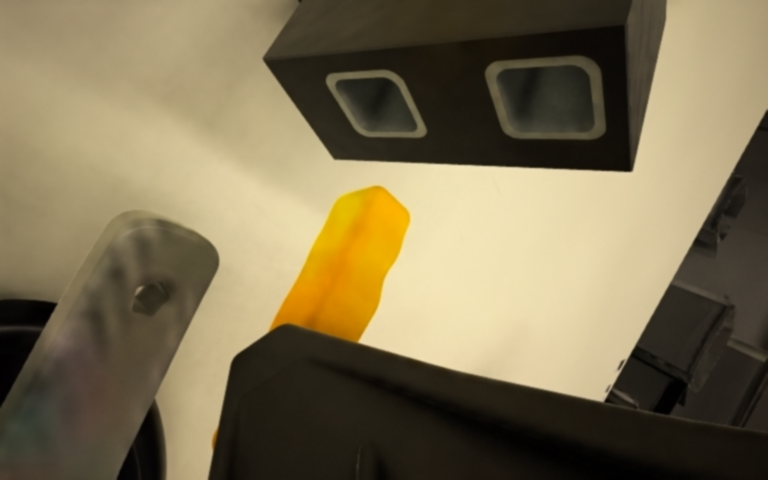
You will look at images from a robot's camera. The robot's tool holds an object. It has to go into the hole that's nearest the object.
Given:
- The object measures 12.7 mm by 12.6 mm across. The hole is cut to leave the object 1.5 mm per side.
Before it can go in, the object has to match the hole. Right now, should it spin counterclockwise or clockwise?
clockwise
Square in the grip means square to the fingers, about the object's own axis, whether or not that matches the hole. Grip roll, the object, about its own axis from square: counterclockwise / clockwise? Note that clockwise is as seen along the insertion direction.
counterclockwise
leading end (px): (380, 199)
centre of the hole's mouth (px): (376, 106)
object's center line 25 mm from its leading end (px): (326, 312)
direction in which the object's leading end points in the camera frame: [0.38, -0.83, 0.41]
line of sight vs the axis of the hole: 53°
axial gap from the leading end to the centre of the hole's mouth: 20.1 mm
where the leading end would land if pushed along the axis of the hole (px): (415, 124)
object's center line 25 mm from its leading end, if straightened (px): (327, 313)
